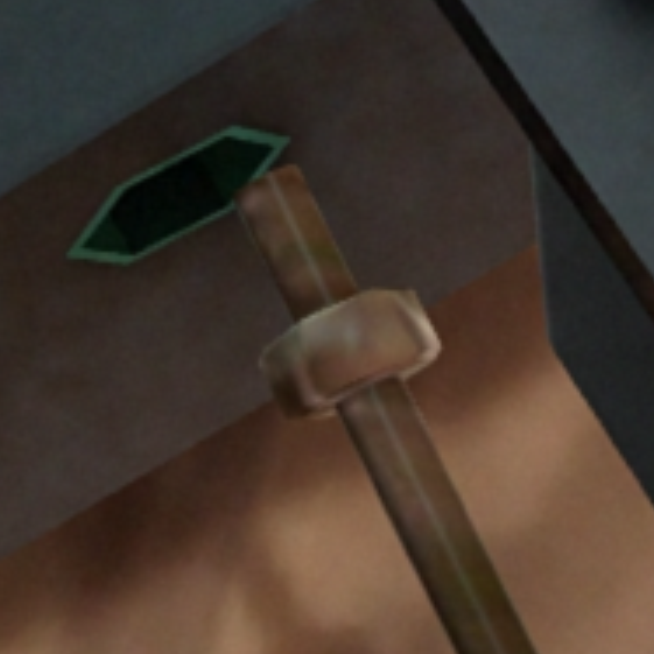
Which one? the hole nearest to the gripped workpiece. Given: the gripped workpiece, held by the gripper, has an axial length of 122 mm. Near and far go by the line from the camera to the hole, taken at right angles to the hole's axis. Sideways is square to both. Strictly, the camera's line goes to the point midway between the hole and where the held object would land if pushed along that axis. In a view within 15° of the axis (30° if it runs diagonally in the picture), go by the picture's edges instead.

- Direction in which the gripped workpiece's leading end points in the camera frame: [-0.40, -0.90, 0.18]
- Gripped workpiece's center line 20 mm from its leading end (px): (402, 461)
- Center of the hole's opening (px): (178, 197)
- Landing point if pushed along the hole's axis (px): (250, 159)
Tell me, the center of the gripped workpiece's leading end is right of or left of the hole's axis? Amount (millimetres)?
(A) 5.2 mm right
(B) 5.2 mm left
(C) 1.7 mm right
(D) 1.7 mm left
A
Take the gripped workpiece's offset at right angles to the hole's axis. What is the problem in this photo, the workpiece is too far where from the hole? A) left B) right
B
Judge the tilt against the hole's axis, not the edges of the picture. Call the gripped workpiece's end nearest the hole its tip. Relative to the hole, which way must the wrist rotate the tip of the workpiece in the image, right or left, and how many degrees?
Left, 4 degrees
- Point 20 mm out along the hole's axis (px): (331, 459)
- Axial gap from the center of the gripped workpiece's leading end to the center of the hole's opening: 1.8 mm
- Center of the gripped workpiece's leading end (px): (264, 182)
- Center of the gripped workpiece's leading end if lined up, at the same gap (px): (191, 220)
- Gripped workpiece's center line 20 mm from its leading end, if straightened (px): (421, 444)
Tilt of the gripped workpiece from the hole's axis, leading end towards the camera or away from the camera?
Towards
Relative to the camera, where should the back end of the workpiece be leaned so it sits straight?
Toward the camera
